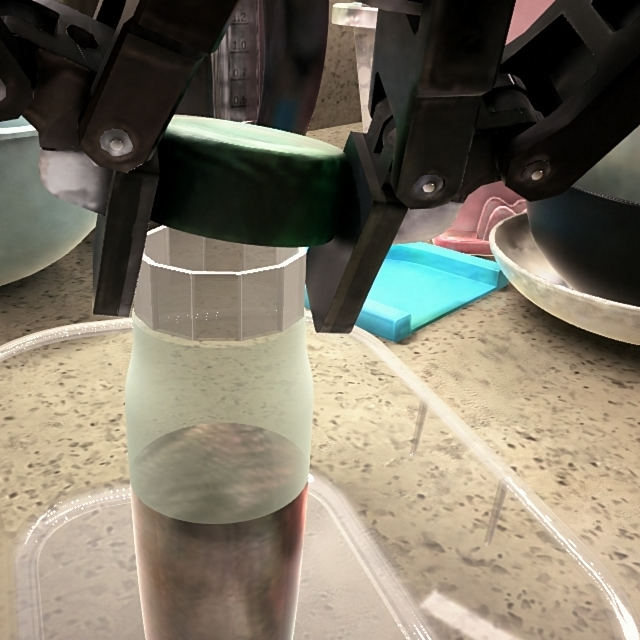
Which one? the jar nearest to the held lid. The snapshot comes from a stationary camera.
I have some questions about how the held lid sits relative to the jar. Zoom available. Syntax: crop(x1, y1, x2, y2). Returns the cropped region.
crop(50, 70, 400, 420)
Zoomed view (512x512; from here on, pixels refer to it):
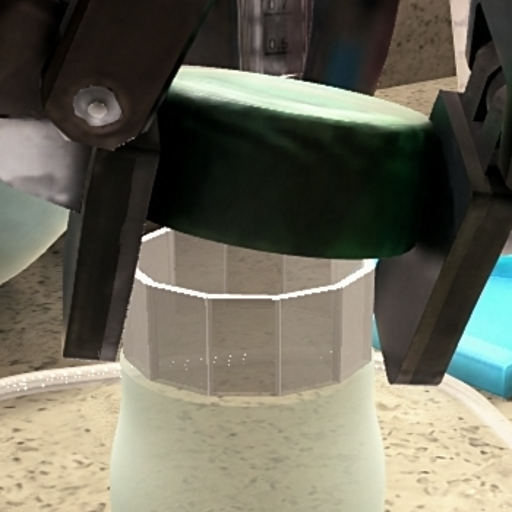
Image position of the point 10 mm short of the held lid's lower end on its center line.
[279, 147]
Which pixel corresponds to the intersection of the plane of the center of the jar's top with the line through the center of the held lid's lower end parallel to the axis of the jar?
[268, 260]
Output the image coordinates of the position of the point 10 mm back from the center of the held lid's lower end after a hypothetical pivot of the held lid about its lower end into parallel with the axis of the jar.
[268, 147]
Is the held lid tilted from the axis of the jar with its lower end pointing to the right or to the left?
left
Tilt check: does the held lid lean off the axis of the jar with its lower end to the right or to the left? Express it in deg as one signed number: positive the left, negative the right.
+8
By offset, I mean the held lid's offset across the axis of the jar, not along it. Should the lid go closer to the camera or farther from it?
Farther
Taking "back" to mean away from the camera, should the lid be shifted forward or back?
back
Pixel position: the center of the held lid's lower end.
[268, 218]
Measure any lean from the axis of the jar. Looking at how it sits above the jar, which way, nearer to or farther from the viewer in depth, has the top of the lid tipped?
Away from the viewer
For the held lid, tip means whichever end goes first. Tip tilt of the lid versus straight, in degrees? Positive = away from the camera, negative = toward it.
-4°
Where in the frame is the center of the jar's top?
[249, 255]
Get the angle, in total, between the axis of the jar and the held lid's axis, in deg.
9
